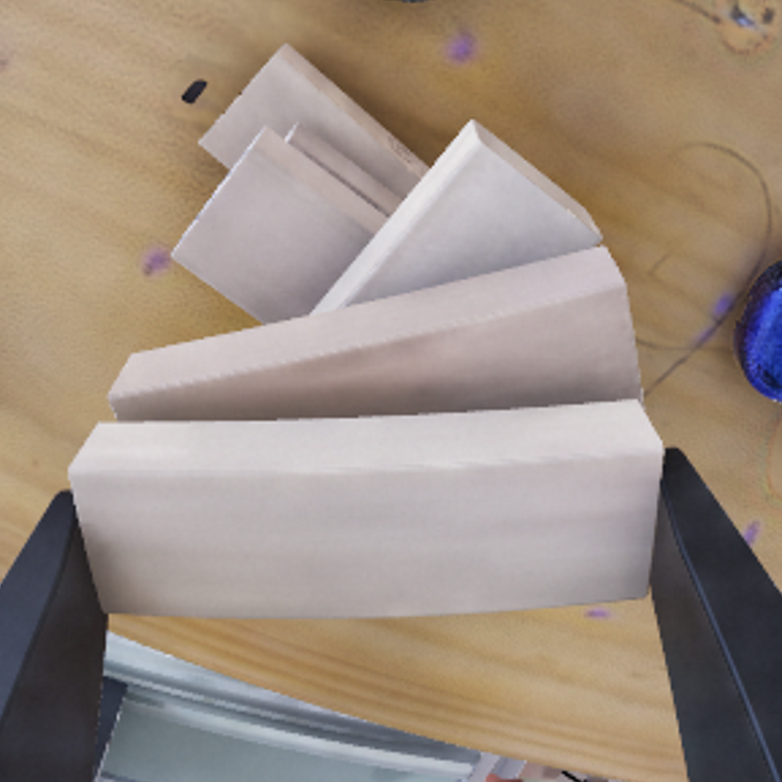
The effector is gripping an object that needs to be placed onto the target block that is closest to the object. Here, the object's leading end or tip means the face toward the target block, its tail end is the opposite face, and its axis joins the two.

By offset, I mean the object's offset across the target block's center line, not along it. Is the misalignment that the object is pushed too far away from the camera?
Yes

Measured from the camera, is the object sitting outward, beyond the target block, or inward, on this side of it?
Outward

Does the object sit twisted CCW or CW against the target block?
It sits twisted 11° CW.

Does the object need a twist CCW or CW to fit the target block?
It needs an 11° twist CCW.

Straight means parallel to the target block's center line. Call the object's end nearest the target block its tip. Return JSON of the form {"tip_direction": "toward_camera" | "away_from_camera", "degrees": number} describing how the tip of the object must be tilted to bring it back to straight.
{"tip_direction": "toward_camera", "degrees": 4}

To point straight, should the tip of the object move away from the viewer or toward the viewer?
toward

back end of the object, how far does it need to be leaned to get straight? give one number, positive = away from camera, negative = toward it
+4°
